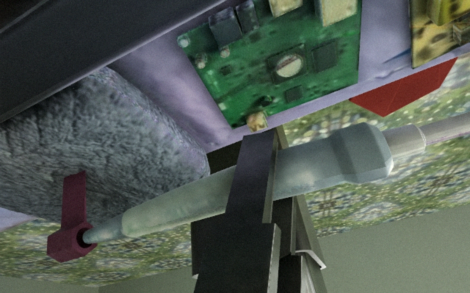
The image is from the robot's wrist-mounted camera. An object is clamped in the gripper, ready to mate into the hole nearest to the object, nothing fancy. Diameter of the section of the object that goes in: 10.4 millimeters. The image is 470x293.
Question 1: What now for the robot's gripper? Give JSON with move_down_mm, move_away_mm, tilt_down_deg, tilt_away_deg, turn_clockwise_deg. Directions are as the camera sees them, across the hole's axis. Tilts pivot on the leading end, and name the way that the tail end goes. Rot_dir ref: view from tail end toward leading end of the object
{"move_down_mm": -0.2, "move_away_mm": -0.1, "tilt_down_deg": 0, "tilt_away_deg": 4, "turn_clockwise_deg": 0}

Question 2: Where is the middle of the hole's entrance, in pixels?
(85, 237)

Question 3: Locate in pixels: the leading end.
(88, 237)

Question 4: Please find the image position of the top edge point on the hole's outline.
(83, 227)

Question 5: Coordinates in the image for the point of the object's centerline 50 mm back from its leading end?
(154, 216)

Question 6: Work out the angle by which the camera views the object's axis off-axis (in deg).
40°

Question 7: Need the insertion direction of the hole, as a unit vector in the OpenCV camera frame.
[-0.92, 0.32, 0.24]

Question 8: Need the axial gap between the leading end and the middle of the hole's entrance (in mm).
2.1 mm

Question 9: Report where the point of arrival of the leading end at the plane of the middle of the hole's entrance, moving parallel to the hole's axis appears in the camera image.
(85, 237)
